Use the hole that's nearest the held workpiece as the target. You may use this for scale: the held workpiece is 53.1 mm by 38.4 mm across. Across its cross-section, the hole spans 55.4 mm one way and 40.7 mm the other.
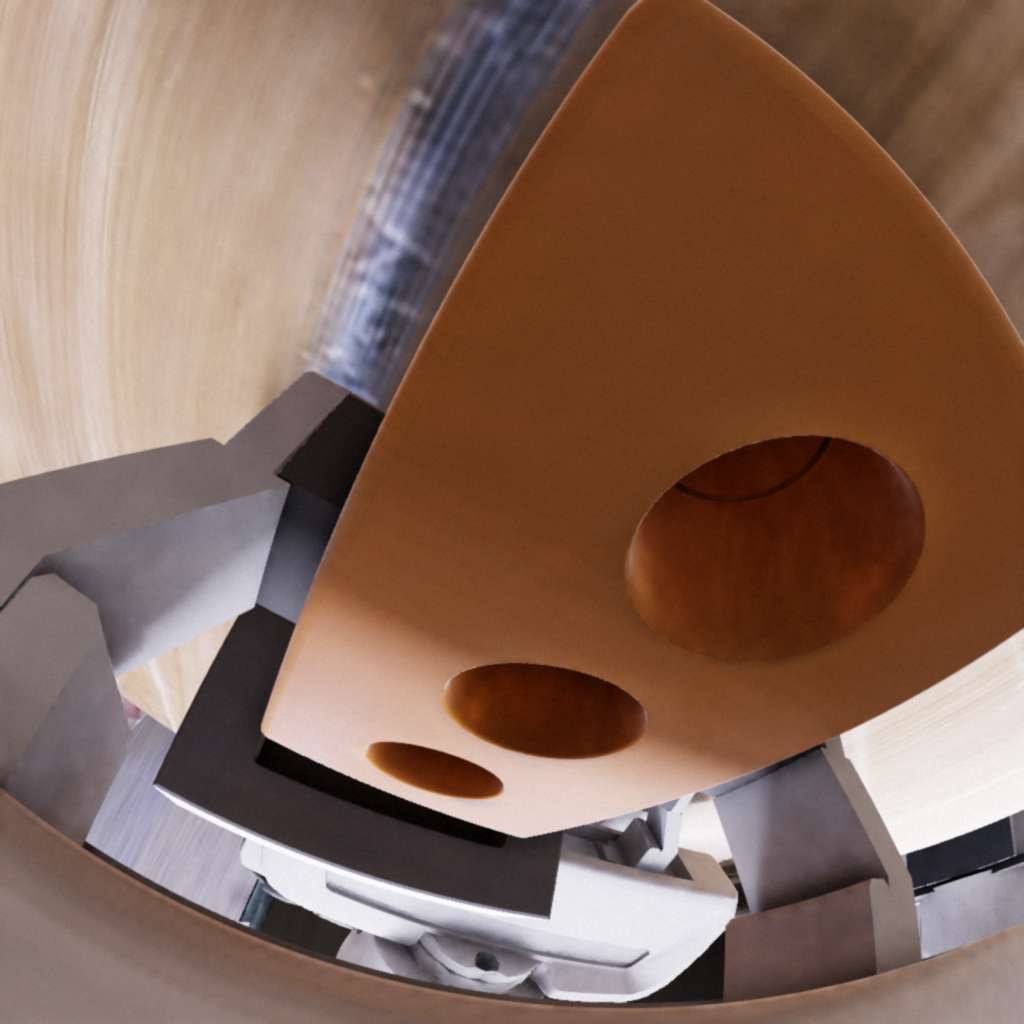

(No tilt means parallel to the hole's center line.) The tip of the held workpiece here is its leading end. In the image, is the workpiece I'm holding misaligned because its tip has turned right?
No

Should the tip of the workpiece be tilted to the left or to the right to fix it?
The tip should be tilted to the right.

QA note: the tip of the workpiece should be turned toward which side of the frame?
Right
